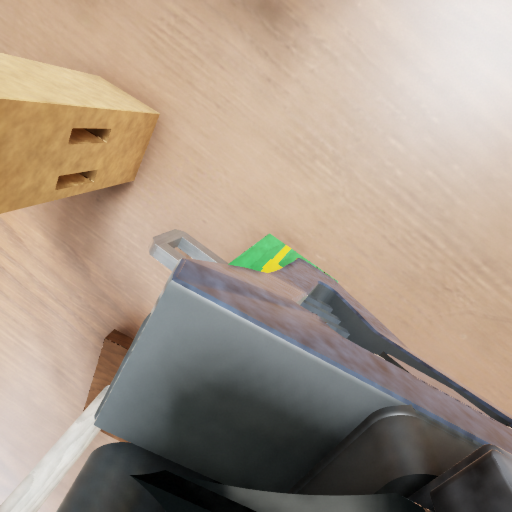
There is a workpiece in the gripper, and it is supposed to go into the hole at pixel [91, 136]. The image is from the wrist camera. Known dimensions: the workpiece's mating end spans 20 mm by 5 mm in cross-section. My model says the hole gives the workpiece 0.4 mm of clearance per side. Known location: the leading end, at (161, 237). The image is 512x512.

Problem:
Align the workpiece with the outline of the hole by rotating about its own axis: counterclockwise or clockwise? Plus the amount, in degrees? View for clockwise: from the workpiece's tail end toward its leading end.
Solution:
0°
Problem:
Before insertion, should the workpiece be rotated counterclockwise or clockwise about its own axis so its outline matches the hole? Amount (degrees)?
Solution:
0°
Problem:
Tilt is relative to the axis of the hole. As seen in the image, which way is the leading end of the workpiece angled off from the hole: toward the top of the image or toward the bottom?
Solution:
top
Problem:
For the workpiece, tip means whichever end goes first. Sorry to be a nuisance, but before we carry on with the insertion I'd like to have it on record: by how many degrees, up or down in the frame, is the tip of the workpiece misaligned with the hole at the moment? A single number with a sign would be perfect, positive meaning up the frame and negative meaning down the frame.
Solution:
+4°
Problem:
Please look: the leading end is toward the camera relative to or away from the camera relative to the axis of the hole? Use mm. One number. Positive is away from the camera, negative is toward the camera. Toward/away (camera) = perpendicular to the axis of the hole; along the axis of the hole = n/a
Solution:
5
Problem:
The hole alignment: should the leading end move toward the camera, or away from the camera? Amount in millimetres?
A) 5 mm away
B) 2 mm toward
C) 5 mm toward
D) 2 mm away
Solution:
C
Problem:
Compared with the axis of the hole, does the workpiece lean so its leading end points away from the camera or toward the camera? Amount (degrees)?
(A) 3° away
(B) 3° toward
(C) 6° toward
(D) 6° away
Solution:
D
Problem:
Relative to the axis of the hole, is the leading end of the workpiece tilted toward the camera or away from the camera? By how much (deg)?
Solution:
6° away
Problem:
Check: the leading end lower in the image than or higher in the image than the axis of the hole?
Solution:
Lower
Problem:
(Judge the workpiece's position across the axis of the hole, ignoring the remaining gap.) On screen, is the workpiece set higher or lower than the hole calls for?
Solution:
lower
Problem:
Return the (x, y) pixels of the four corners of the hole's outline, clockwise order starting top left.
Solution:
(72, 128), (111, 128), (106, 142), (67, 144)
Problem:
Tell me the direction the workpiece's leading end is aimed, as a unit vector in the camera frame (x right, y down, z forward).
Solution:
[-0.81, -0.58, 0.11]
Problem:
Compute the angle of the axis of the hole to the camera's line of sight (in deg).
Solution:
59
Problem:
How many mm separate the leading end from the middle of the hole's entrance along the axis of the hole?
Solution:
39 mm
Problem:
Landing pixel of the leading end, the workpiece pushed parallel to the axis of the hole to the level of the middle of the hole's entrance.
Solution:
(71, 182)
